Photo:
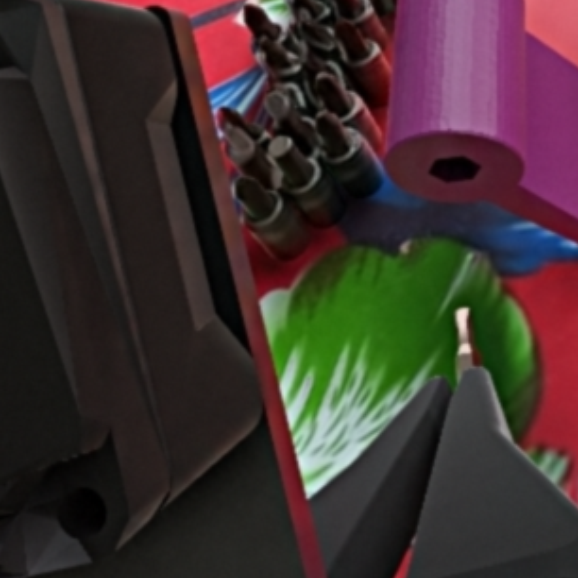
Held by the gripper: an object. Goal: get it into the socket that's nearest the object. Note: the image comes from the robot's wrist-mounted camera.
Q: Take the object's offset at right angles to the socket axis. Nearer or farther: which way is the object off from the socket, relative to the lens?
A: Nearer

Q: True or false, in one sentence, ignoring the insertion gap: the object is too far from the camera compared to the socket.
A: False, it is not too far from the camera.
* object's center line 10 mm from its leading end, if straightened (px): x=460, y=366
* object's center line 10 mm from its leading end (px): x=468, y=363
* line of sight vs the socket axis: 60.3°
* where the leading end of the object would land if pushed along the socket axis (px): x=467, y=160
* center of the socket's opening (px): x=454, y=169
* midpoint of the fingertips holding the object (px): x=467, y=404

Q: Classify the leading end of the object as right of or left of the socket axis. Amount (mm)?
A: right, 2.3 mm

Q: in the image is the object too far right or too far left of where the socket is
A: too far right
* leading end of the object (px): x=462, y=309
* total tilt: 9.5°
